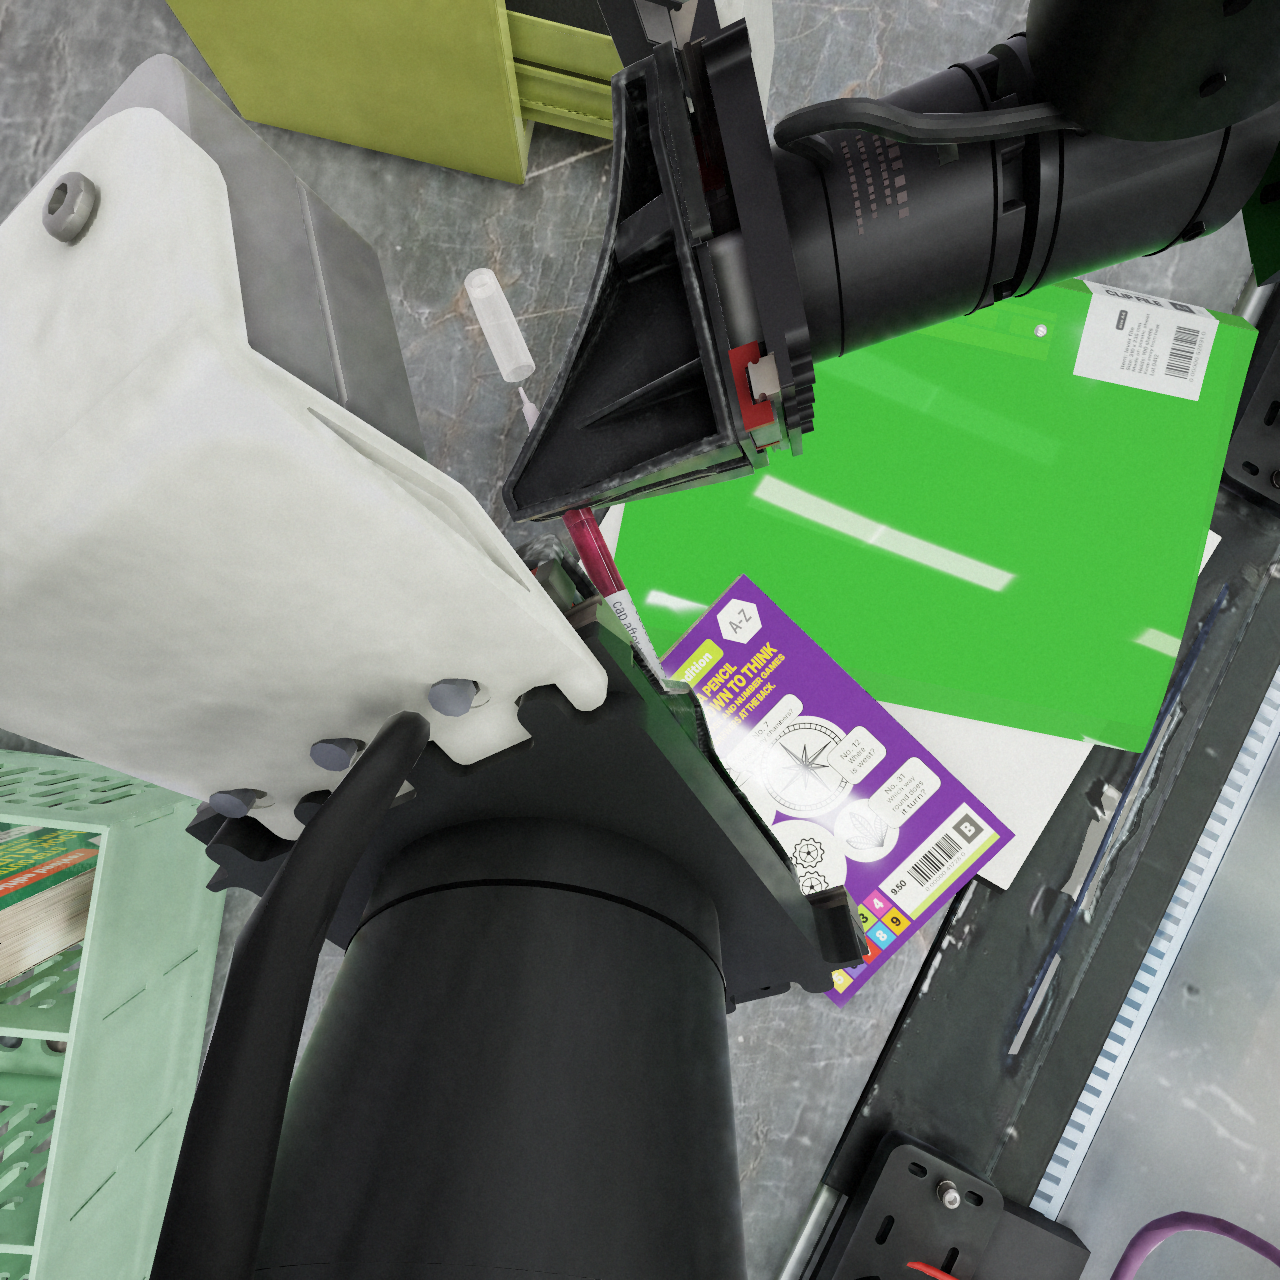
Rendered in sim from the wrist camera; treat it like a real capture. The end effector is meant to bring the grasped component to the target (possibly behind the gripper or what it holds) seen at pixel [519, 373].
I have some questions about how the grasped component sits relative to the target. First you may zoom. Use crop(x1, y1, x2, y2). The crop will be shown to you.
crop(450, 340, 550, 440)
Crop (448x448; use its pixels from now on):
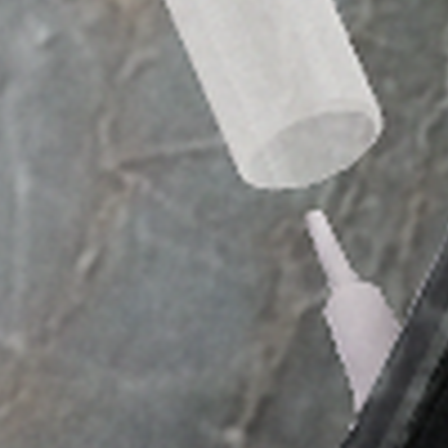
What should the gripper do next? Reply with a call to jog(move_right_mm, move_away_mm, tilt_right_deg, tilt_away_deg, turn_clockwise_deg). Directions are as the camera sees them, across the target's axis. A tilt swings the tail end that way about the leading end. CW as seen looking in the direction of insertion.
jog(1.9, -1.0, -1, 1, 0)
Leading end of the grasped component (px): [313, 215]
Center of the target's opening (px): [312, 149]
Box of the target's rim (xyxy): [249, 108, 375, 188]
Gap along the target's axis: 4.1 mm
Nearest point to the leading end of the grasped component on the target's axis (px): [334, 199]
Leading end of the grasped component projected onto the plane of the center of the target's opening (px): [291, 164]
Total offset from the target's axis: 2.1 mm
